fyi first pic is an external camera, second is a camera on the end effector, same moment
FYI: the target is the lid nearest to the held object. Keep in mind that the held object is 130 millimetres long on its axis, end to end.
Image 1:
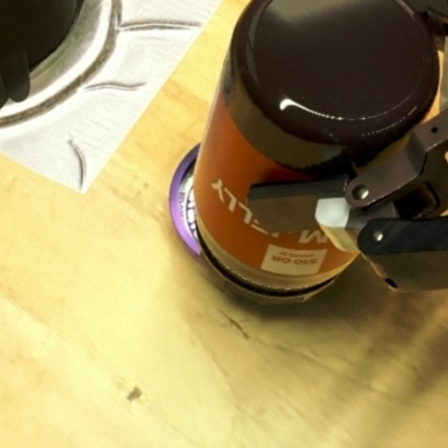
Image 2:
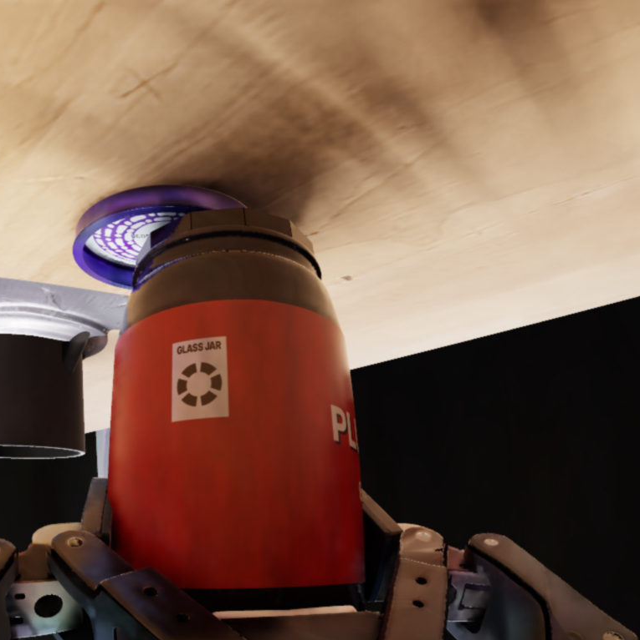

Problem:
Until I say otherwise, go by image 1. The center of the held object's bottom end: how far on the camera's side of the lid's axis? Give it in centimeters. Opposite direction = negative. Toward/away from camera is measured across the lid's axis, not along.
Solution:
1.9
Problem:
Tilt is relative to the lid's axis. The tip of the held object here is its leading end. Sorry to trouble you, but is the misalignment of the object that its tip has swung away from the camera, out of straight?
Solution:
No
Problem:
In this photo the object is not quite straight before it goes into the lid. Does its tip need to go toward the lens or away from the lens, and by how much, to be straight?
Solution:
Away from the lens, 2°
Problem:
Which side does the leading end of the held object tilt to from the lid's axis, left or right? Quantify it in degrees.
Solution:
Left, 8 degrees
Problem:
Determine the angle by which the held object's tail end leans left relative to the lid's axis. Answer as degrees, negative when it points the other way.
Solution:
-8
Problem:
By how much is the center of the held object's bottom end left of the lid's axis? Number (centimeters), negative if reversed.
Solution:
-0.8
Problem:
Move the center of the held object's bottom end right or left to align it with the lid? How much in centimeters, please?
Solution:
Left, 0.8 cm
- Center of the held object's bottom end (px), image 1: (271, 236)
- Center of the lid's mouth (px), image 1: (254, 198)
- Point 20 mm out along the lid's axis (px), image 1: (255, 173)
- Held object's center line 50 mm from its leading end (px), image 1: (296, 169)
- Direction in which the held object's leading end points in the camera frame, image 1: [-0.22, 0.57, 0.80]
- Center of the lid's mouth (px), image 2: (167, 255)
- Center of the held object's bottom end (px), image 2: (225, 260)
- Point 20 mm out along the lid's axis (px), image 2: (168, 307)
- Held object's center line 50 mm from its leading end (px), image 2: (232, 401)
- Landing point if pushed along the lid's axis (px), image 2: (224, 245)
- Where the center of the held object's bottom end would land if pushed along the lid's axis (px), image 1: (271, 243)
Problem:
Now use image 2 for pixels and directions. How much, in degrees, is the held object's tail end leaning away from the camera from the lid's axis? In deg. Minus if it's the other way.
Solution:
-8
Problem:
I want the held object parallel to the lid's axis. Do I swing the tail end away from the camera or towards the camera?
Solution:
Away
